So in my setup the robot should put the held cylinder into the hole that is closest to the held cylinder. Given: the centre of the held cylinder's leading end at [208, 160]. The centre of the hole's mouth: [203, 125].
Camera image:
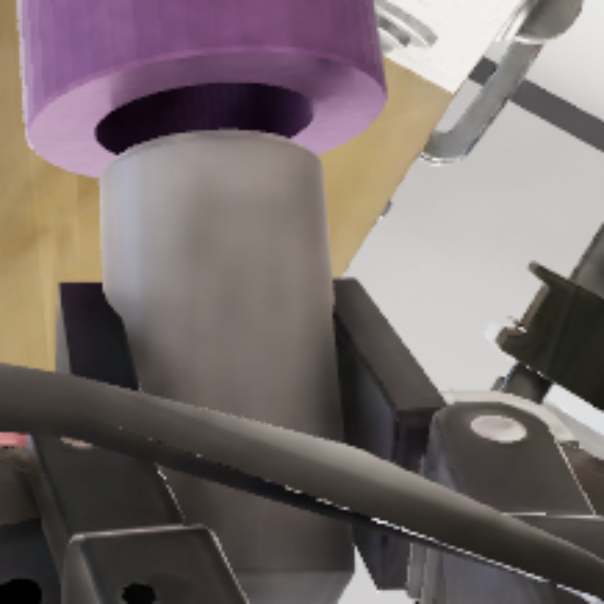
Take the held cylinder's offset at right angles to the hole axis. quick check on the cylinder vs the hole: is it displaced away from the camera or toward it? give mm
toward the camera, 5.2 mm

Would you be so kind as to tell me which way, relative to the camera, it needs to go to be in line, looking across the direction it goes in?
Away from the camera

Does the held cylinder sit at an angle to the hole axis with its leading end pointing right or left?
right

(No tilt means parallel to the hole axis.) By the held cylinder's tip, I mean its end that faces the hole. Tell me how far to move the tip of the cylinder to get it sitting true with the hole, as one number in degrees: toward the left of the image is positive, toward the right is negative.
2°
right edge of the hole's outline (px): [315, 113]
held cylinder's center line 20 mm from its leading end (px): [217, 317]
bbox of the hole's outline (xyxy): [94, 82, 314, 162]
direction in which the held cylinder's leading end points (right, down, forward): [-0.01, -0.96, 0.26]
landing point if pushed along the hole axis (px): [203, 111]
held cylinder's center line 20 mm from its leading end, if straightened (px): [224, 315]
